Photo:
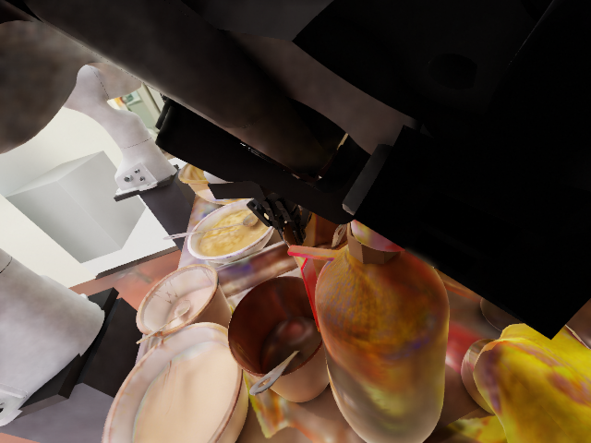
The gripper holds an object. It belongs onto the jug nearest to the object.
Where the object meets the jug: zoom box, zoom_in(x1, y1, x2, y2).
zoom_in(290, 150, 490, 350)
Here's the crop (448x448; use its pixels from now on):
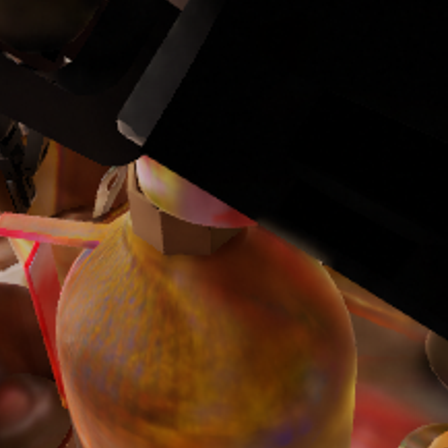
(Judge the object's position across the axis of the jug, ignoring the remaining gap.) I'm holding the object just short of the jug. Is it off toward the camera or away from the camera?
It's off toward the camera.
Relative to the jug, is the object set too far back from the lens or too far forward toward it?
Too far forward toward the lens, 16 mm.
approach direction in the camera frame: [0.24, 0.78, 0.58]
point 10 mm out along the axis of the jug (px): (179, 142)
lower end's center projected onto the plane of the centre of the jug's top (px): (220, 216)
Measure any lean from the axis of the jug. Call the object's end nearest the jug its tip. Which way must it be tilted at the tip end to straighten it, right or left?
right
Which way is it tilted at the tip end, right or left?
left
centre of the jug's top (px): (181, 172)
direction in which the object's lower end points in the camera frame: [0.20, 0.79, 0.58]
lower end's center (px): (220, 174)
